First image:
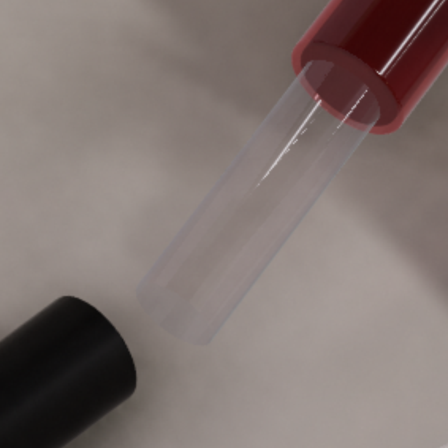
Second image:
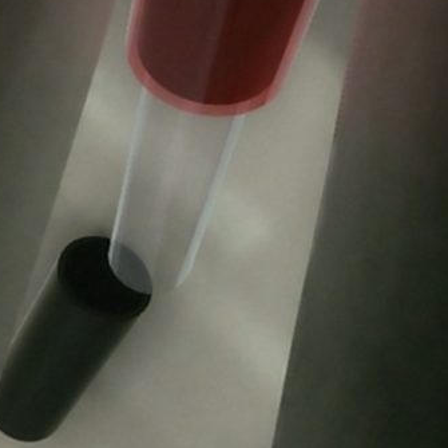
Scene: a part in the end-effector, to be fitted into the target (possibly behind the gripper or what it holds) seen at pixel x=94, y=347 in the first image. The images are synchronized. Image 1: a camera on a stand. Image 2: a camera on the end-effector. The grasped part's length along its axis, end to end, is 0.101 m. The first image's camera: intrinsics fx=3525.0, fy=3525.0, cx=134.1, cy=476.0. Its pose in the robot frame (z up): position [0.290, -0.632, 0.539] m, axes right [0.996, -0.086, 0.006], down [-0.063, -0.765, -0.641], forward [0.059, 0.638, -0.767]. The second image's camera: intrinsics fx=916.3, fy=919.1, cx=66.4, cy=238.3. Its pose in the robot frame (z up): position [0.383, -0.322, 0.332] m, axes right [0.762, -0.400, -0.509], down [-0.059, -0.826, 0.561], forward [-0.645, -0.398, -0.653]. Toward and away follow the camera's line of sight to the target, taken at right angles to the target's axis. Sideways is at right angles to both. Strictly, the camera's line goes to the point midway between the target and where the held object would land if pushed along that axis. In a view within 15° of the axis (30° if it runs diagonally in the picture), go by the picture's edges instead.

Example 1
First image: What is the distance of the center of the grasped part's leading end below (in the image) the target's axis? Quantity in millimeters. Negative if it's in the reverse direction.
2.3

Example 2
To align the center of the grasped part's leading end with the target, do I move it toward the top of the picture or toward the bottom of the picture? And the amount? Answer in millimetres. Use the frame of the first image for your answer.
up, 2.3 mm

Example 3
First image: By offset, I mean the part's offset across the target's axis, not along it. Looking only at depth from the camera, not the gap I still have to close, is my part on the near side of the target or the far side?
It's on the near side.

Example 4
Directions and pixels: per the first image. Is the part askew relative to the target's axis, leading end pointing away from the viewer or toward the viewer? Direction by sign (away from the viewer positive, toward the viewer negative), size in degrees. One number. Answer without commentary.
6

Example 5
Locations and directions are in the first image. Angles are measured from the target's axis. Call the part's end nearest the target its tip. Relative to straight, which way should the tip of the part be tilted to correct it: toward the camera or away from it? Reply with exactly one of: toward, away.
toward

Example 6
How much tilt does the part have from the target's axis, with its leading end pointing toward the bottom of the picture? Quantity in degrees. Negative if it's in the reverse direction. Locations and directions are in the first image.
15

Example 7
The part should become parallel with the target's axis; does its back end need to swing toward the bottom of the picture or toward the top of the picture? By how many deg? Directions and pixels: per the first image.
down, 15 deg

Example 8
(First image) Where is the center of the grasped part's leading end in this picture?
[173, 314]

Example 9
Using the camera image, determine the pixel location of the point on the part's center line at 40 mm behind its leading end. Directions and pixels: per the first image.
[371, 55]

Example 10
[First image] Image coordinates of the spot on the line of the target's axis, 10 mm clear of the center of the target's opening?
[158, 299]

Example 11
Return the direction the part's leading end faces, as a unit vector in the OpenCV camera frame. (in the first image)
[-0.56, 0.75, -0.35]

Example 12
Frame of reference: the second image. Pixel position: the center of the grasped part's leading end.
[149, 257]

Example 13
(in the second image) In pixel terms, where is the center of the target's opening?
[106, 276]

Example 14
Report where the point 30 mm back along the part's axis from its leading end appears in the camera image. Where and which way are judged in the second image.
[196, 94]

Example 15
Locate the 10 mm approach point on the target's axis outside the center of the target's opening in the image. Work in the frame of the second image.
[134, 231]

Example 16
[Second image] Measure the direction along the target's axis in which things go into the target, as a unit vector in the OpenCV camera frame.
[-0.32, 0.58, 0.75]

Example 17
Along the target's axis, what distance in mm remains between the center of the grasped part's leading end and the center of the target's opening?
8.9 mm

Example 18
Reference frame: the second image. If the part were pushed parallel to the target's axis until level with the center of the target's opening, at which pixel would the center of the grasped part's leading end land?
[123, 296]

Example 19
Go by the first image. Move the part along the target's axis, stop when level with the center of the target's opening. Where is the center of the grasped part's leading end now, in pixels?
[116, 357]

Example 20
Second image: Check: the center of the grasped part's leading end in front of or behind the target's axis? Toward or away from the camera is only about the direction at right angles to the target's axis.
in front

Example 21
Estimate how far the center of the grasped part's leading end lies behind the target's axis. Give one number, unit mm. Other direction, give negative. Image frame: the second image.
-1.2
